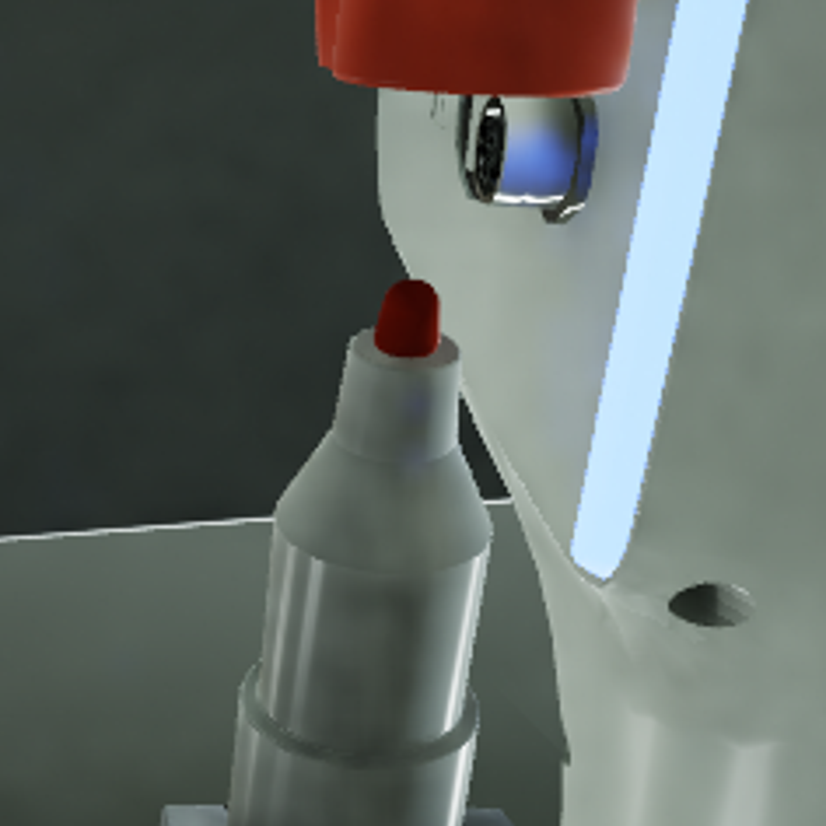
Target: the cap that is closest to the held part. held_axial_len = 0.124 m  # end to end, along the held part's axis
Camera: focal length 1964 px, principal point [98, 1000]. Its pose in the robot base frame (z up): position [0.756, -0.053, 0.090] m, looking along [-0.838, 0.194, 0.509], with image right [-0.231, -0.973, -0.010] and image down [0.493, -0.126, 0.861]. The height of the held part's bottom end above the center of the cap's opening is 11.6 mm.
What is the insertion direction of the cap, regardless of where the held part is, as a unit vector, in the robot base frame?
[0.00, 0.00, -1.00]
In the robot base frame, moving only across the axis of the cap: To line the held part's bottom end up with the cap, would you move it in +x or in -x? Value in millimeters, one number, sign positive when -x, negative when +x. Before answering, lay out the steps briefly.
Move right ≈ 2.5 mm, along [-0.07, -1.00, 0.00]
Move away from the camera ≈ -1.5 mm, along [-1.00, 0.07, 0.00]
x: 2.5 × -0.07 + -1.5 × -1.0 = 1.3 mm
So: -1.3
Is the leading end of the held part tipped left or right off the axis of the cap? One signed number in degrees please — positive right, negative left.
3
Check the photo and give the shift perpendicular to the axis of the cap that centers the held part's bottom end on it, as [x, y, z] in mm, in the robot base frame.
[1.3, -2.6, 0.0]
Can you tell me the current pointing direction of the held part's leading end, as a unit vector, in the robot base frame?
[0.18, -0.06, -0.98]
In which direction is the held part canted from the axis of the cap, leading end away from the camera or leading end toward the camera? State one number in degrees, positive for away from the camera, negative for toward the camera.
-11
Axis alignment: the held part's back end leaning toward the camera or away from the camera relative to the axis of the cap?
away
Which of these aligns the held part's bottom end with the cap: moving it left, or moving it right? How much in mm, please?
right, 2.5 mm
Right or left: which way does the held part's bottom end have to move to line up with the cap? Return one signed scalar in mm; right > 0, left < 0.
2.5
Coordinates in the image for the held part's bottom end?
[414, 282]
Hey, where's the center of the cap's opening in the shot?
[475, 78]
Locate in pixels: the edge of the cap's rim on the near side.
[475, 92]
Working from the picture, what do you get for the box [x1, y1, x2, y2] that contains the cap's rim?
[348, 65, 605, 92]
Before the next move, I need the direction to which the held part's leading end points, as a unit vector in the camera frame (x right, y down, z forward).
[0.02, -0.75, -0.66]
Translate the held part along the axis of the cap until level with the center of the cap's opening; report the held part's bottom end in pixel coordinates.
[432, 74]
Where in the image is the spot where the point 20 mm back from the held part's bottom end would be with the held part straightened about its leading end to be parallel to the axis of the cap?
[386, 597]
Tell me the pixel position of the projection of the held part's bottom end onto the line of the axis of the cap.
[454, 288]
